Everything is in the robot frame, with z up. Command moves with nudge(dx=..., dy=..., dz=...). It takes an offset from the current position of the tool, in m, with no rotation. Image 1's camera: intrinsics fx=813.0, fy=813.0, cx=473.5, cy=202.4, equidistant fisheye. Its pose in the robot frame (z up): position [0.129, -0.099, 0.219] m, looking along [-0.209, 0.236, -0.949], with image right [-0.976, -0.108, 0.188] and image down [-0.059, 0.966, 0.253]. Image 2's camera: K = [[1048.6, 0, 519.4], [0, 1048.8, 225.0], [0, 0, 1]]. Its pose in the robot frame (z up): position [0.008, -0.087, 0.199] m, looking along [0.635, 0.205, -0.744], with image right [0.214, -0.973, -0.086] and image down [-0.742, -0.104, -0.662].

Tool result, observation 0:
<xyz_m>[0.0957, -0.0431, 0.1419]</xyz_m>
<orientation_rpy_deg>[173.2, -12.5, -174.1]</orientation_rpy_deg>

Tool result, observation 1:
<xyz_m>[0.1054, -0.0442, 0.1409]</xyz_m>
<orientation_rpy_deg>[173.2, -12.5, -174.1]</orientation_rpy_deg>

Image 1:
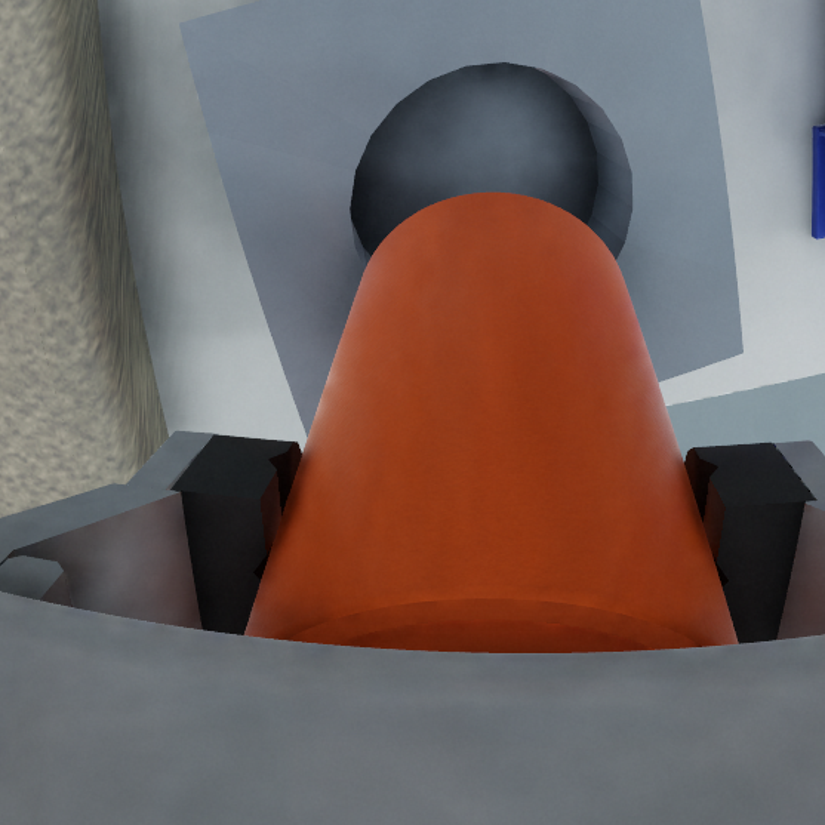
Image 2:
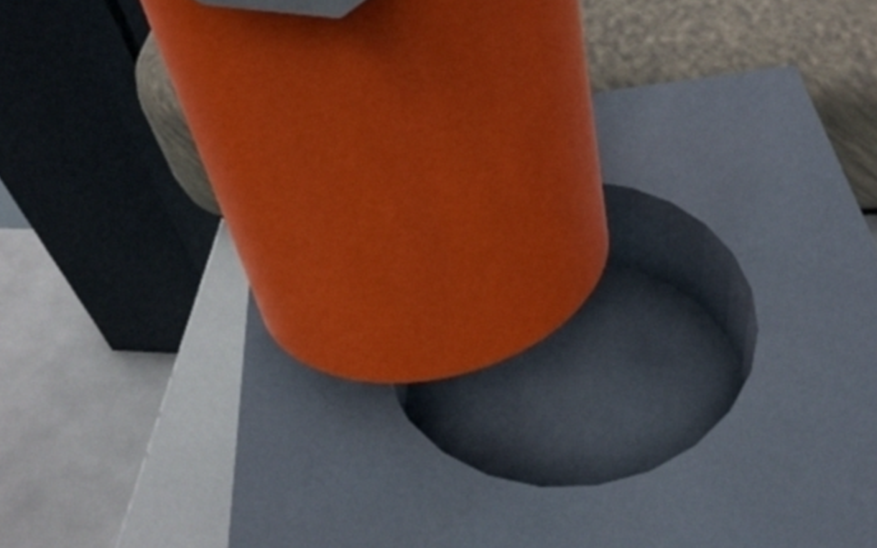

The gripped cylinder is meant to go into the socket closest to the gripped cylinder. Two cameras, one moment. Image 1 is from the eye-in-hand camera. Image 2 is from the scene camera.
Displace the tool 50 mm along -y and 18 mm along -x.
nudge(dx=-0.0180, dy=-0.0500, dz=0.0000)
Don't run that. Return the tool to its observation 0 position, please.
nudge(dx=-0.0097, dy=0.0011, dz=0.0010)
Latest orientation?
[173.2, -12.5, -174.1]
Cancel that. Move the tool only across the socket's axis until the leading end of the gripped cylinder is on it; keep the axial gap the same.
nudge(dx=-0.0005, dy=-0.0182, dz=0.0000)
